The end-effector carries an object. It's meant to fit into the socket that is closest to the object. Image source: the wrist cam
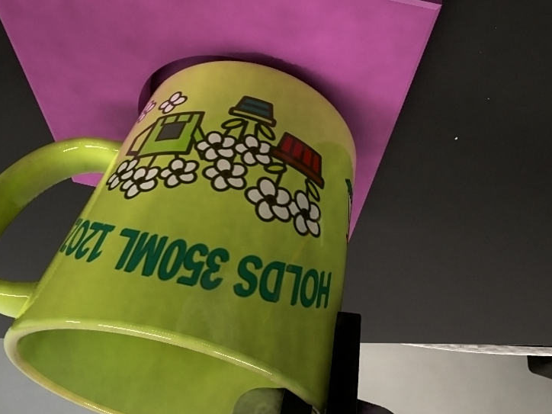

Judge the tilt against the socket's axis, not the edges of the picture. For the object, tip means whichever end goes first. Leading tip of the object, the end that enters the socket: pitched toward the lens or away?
Away
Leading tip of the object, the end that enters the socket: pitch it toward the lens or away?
Toward the lens
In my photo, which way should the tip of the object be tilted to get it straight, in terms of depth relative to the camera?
Toward the camera
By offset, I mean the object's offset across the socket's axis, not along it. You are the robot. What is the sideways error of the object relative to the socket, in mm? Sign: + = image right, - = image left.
+6.4 mm
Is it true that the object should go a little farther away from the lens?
Yes
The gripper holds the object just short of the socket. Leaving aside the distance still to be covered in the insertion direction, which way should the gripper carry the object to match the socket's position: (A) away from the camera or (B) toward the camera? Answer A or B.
A
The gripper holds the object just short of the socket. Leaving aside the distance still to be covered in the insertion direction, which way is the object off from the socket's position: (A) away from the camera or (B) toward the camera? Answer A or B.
B
